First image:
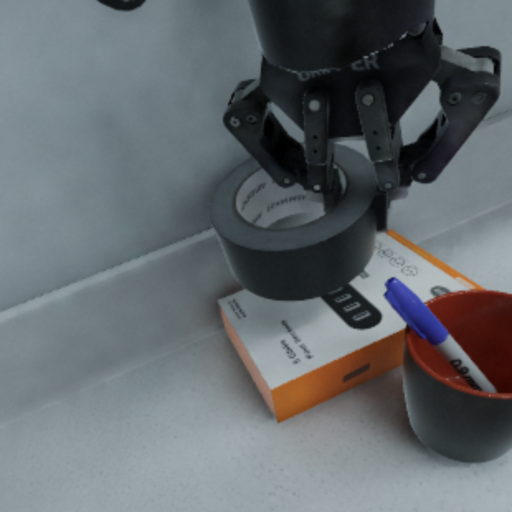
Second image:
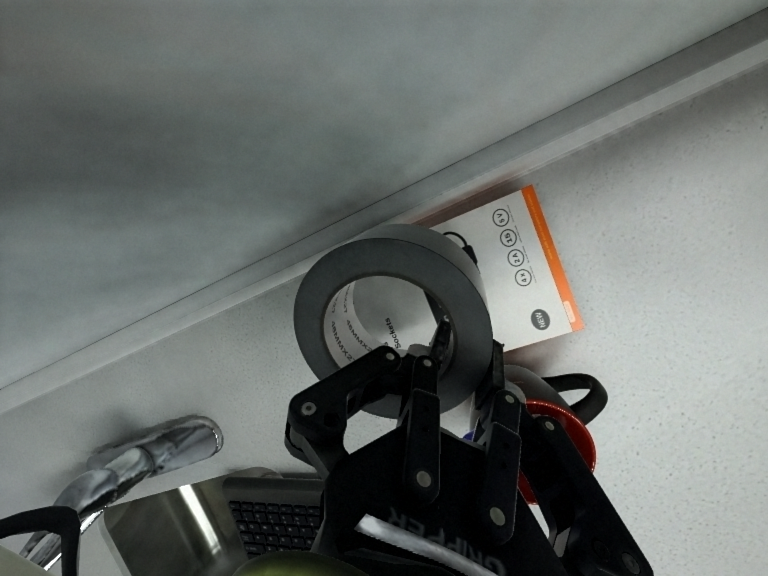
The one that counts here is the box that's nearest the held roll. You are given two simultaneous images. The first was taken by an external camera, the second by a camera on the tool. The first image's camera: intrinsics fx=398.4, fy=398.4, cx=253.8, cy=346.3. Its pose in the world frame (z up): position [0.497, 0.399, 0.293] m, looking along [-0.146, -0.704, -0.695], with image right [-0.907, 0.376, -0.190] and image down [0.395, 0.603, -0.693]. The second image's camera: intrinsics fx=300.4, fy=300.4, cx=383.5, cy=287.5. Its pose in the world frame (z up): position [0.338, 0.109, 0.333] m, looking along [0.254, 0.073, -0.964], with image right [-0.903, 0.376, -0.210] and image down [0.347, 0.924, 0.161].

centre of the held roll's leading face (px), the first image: [299, 244]
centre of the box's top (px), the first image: [340, 295]
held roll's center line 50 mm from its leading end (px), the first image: [289, 190]
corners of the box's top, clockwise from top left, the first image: [216, 300], [391, 228], [488, 290], [269, 390]
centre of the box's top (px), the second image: [444, 298]
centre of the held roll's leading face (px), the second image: [402, 304]
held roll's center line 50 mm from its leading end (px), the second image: [385, 338]
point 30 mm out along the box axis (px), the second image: [444, 305]
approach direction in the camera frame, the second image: [0.21, -0.16, 0.96]
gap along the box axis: 53.7 mm
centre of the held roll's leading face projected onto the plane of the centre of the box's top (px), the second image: [411, 291]
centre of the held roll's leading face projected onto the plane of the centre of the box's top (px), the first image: [306, 297]
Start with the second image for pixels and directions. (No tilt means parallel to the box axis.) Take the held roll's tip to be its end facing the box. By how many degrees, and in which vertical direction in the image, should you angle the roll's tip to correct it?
11° down
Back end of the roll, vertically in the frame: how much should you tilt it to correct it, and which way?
11°, up
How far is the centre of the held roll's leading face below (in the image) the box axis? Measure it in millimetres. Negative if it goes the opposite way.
-5.0
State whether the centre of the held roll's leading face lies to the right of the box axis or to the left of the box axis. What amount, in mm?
left, 29.6 mm
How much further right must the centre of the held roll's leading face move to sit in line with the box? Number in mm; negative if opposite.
29.6
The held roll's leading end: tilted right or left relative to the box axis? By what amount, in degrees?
right, 2°
